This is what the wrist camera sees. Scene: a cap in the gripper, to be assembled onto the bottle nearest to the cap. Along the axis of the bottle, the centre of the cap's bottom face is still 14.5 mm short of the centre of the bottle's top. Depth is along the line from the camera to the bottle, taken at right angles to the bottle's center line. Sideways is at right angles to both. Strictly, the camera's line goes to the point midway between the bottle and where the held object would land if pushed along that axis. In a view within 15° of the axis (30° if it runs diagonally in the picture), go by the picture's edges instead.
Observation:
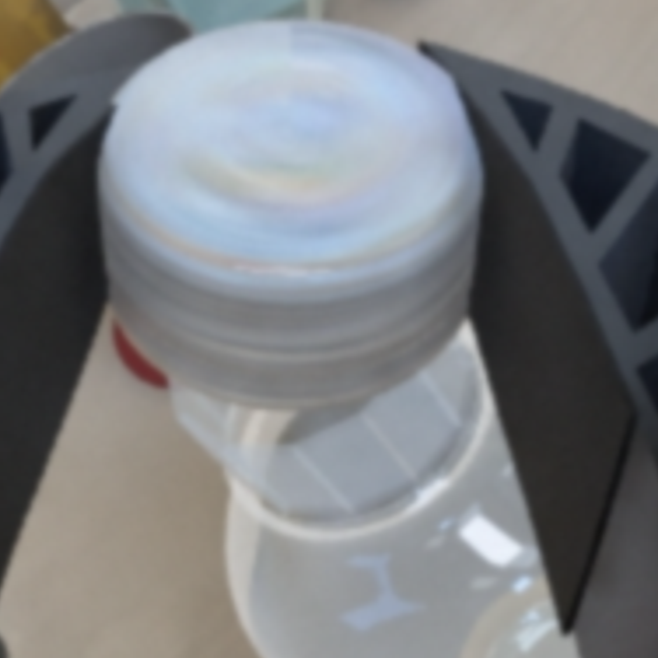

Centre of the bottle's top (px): (293, 335)
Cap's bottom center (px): (291, 262)
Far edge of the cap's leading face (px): (223, 148)
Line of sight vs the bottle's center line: 44.7°
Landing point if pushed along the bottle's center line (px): (342, 333)
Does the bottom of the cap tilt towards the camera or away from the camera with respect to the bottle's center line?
Away
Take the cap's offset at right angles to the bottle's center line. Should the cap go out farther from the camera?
Yes
